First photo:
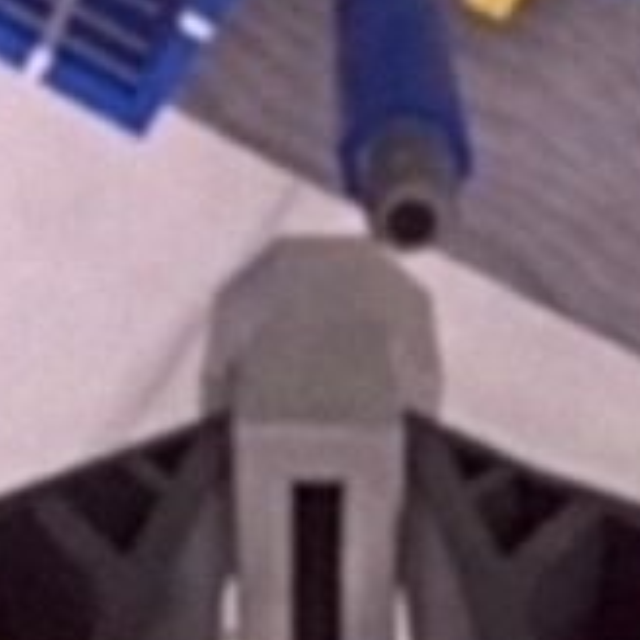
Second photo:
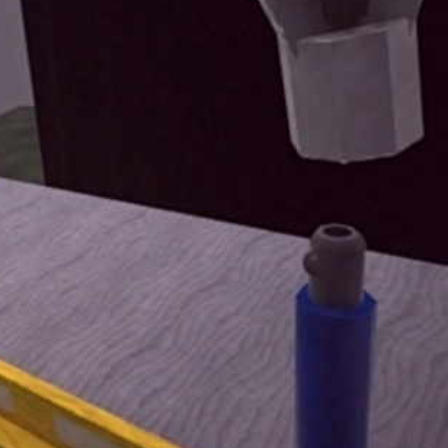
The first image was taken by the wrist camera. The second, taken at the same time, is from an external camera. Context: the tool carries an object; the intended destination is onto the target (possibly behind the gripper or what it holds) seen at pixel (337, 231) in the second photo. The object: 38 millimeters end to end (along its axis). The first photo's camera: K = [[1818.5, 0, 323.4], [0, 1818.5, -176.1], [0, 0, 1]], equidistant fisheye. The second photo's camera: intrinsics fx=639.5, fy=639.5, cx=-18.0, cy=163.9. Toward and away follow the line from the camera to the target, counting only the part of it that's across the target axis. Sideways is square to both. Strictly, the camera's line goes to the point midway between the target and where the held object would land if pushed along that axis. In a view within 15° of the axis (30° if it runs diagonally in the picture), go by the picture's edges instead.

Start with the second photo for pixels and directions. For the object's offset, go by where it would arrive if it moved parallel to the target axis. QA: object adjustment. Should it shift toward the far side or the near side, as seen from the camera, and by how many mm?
Far side, 7 mm
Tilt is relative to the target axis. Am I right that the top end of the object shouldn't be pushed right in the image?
No
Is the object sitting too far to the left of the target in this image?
No
